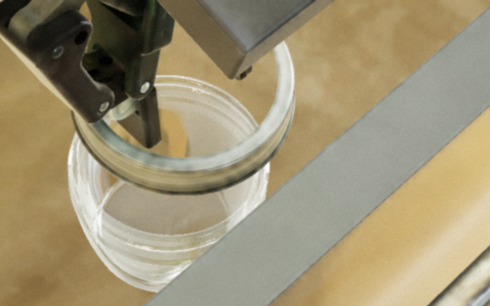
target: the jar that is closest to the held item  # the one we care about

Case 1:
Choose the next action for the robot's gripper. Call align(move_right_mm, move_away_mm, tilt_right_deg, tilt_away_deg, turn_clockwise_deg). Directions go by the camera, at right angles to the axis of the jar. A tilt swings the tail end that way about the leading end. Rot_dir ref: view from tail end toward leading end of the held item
align(-3.8, 8.5, 1, 3, 0)
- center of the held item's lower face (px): (182, 97)
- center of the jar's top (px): (169, 155)
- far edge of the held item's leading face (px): (188, 3)
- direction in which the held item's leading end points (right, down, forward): [-0.04, 0.47, 0.88]
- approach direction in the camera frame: [-0.06, 0.51, 0.86]
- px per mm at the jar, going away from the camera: 2.0
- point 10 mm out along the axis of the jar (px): (169, 142)
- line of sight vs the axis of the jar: 32 degrees
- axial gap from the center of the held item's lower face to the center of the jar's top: 56.9 mm
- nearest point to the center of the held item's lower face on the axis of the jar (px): (173, 78)
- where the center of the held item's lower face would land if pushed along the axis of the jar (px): (177, 173)
